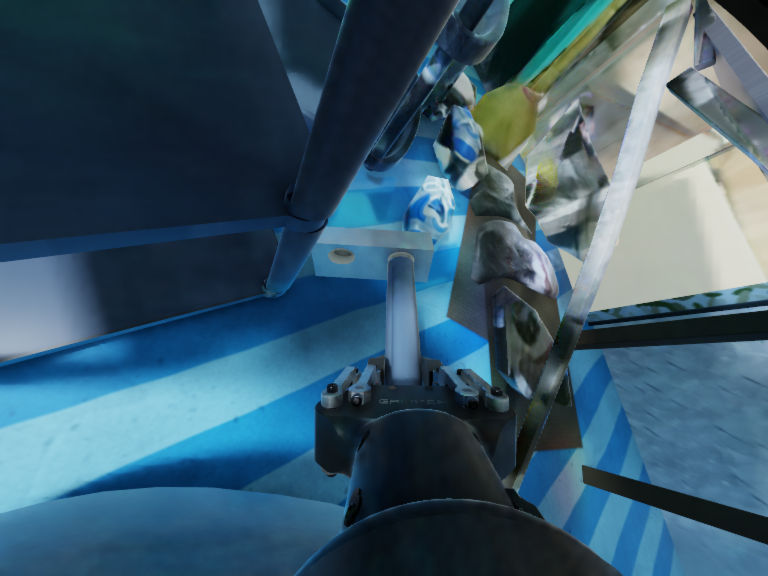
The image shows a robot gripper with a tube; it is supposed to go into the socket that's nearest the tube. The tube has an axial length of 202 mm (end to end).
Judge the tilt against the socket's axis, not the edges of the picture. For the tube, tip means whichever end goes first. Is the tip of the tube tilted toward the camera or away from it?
toward
